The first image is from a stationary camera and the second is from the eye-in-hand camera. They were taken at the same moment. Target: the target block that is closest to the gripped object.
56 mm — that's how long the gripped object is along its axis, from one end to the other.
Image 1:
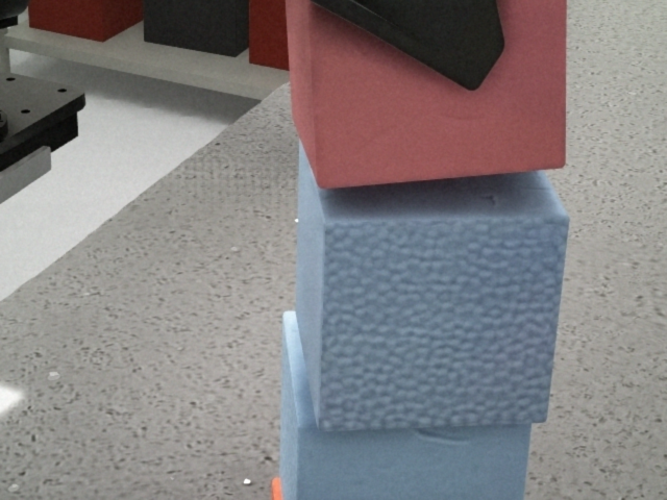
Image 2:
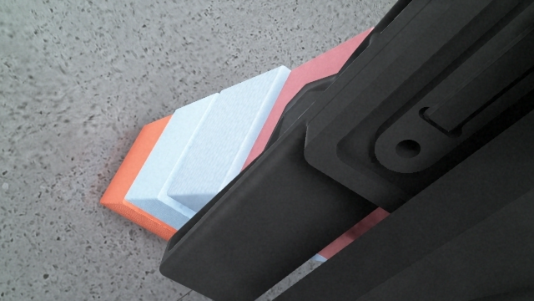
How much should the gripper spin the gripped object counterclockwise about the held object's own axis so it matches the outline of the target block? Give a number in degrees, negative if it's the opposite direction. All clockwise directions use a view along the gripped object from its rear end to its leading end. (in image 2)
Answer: -1

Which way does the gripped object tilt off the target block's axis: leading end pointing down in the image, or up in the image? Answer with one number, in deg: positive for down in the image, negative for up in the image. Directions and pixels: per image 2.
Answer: +1

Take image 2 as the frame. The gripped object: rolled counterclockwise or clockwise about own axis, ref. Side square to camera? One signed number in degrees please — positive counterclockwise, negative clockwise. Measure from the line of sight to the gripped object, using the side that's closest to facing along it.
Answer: -34

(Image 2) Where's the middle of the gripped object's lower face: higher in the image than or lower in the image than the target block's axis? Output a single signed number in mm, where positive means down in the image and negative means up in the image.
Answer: +2.3

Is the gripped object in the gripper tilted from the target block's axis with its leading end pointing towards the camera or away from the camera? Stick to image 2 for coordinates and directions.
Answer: away

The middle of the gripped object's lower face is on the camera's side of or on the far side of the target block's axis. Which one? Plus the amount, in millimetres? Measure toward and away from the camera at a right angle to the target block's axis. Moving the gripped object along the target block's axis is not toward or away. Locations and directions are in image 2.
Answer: camera's side, 0.3 mm

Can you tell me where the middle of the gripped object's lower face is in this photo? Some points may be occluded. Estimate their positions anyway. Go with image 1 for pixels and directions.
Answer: [421, 143]

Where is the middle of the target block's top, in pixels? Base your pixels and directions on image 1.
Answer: [427, 165]

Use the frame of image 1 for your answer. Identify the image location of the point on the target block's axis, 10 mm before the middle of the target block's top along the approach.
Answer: [429, 126]

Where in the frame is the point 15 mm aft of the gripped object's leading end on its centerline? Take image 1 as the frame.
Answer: [419, 81]

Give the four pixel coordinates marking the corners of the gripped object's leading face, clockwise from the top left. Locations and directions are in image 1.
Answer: [291, 120], [509, 102], [567, 169], [318, 191]

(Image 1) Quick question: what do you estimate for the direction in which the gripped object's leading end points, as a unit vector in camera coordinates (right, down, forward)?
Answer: [0.05, 0.93, 0.36]

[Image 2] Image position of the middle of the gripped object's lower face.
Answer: [319, 170]

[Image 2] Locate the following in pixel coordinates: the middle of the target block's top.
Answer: [310, 165]

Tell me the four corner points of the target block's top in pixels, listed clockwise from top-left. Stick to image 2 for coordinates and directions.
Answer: [283, 62], [386, 141], [336, 265], [217, 193]

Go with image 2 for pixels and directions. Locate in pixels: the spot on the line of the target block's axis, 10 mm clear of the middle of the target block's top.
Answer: [325, 163]

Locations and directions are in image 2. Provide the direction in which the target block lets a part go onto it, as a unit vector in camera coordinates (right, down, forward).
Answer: [-0.49, 0.08, 0.87]

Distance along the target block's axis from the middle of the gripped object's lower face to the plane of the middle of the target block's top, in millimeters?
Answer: 6.1 mm

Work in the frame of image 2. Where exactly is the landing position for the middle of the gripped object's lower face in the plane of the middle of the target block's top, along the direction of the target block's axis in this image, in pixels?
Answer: [310, 171]

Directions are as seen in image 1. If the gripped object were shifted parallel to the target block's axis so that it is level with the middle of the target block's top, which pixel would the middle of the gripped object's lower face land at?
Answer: [419, 167]
